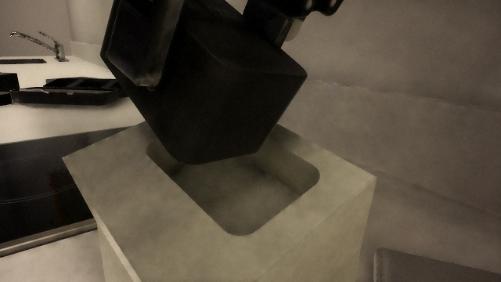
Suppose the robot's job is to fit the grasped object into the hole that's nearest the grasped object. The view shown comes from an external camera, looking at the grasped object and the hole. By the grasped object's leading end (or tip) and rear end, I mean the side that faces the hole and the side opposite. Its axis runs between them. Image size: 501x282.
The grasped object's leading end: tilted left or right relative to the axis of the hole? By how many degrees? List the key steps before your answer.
Leading end at (180, 101)
30 mm back along its center line: (206, 41)
If it were straight, that would be at (165, 34)
The difference has a component of 39.1 px right
At about 2.56 px/mm, that's 39.1 / 2.56 = 15.3 mm
Its rear end leans asin(15.3 / 30) = 31° that way, so its leading end points left
Final answer: Left, 31 degrees
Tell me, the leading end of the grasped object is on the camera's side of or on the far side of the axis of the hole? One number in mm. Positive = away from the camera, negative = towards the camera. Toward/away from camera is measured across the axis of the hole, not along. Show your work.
Leading end at (180, 101), hole at (226, 160)
Gap along the axis ≈ 23.8 mm
Pushed straight in, it lands at (190, 143)
Its miss has a component of 23.1 px away from the camera
Scale that way ≈ 1.29 px/mm
Offset = 23.1 / 1.29 = 17.9 mm
Final answer: 17.9
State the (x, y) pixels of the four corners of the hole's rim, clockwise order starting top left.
(139, 147), (219, 109), (329, 174), (238, 244)
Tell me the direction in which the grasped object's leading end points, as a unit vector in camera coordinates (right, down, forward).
[-0.46, 0.73, 0.50]
